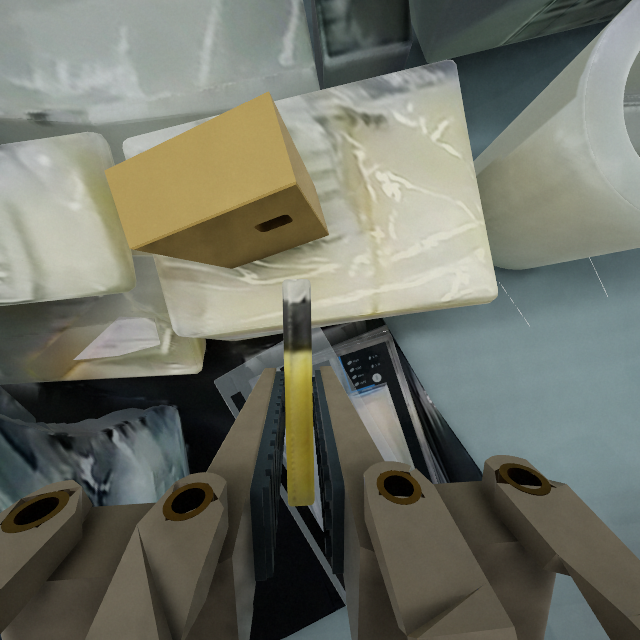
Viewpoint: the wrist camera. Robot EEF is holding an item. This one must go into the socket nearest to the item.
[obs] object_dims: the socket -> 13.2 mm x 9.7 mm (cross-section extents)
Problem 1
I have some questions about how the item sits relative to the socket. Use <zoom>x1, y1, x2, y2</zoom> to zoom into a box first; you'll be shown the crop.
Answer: <zoom>170, 180, 410, 420</zoom>
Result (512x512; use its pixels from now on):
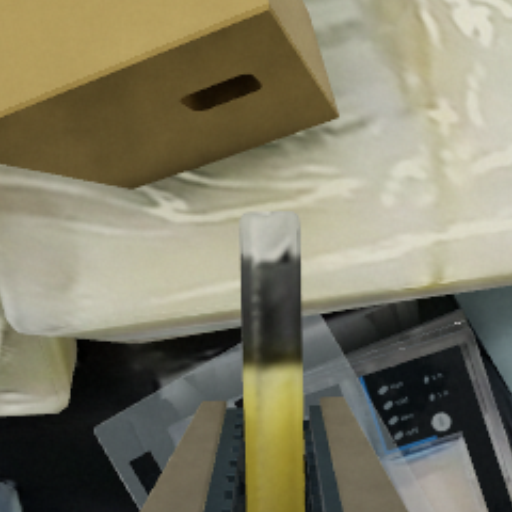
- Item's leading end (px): [269, 212]
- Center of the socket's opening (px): [221, 93]
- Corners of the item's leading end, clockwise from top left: [238, 211], [300, 210], [299, 213], [241, 213]
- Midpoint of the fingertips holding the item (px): [274, 463]
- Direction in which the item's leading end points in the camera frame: [-0.02, -1.00, -0.07]
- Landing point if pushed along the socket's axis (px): [231, 84]
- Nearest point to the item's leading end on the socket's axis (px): [259, 217]

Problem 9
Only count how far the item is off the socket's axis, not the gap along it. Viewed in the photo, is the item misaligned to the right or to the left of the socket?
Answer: Right

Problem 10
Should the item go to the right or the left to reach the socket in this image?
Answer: The left

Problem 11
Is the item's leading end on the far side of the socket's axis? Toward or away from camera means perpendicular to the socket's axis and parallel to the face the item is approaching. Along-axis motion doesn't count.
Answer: No

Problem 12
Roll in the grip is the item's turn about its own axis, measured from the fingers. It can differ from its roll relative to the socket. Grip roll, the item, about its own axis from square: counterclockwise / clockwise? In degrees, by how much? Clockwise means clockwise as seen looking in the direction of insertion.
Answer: Counterclockwise, 1 degree

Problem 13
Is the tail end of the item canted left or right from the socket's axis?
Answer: Left

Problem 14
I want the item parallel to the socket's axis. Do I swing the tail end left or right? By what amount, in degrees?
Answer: Right, 16 degrees

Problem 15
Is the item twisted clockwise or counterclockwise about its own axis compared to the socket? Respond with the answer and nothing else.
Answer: Clockwise

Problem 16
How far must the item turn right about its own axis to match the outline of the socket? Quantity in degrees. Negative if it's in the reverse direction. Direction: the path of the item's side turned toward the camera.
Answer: -14
